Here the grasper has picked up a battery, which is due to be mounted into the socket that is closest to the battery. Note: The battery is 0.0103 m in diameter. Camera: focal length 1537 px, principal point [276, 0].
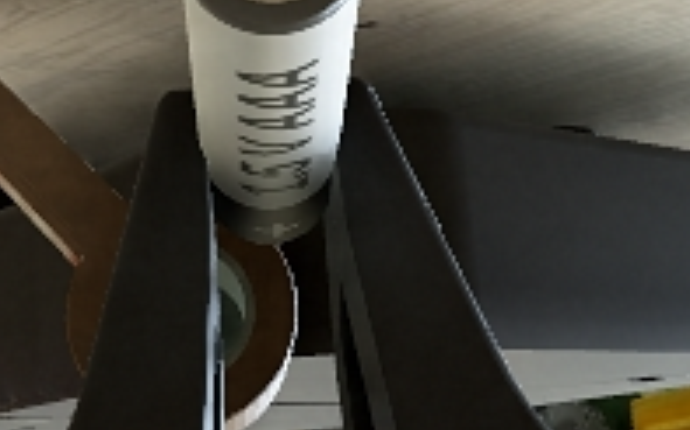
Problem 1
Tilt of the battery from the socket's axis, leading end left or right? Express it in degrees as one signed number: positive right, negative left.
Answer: 1

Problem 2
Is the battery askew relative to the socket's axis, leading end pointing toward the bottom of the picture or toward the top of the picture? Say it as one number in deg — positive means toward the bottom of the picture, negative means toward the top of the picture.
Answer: 7

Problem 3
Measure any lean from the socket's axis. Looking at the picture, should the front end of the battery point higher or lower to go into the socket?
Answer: higher

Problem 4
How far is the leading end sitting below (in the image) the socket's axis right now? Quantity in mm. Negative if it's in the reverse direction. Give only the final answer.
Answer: -7.3

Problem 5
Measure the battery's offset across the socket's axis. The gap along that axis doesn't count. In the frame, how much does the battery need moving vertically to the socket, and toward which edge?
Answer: 7.3 mm, toward the bottom edge

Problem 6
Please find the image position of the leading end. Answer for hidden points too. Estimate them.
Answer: [268, 188]

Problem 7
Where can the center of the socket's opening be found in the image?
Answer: [181, 310]

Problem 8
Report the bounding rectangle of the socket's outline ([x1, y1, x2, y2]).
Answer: [118, 247, 245, 375]

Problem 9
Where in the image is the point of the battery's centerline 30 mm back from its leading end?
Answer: [270, 42]

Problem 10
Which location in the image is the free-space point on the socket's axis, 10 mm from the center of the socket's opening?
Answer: [177, 296]

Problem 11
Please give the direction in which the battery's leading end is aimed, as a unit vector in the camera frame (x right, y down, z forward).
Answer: [-0.01, 0.42, 0.91]

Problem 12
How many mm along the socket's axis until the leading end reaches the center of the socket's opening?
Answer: Unclear when looking along the axis: probably 11 to 26 mm. A look from the side would settle it.

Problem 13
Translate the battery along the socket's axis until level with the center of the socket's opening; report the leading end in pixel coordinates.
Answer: [265, 231]

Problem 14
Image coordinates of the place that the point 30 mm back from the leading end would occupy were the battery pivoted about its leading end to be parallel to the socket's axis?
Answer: [275, 94]
